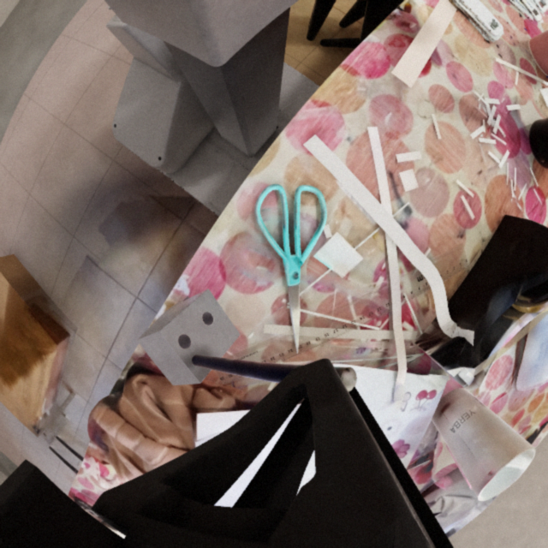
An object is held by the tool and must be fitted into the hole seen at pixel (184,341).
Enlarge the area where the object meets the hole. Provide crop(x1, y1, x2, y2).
crop(160, 320, 260, 420)
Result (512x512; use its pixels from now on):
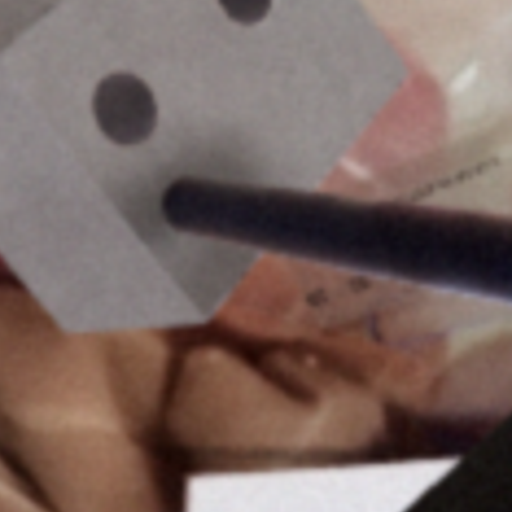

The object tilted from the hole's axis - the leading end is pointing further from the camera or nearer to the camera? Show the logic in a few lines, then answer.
Leading end at (188, 204)
50 mm back along its center line: (346, 232)
If it were straight, that would be at (429, 153)
The difference has a component of 88.7 px nearer to the camera
At about 6.48 px/mm, that's 88.7 / 6.48 = 13.7 mm
Its rear end leans asin(13.7 / 50) = 16° that way, so its leading end points further from the camera
Final answer: further

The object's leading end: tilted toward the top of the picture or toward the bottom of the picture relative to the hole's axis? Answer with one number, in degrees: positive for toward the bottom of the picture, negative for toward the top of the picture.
-7

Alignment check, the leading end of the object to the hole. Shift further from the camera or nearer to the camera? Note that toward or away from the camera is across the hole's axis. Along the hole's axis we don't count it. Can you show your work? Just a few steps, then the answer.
Leading end at (188, 204), hole at (125, 108)
Gap along the axis ≈ 4.5 mm
Pushed straight in, it lands at (171, 207)
Its miss has a component of 18.4 px further from the camera
Scale that way ≈ 5.71 px/mm
Offset = 18.4 / 5.71 = 3.2 mm
Final answer: nearer
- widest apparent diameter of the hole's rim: 77 px
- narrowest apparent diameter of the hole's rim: 62 px
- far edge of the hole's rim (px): (156, 102)
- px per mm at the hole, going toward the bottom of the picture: 7.0
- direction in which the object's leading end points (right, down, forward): [-0.59, 0.21, 0.78]
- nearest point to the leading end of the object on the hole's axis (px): (141, 103)
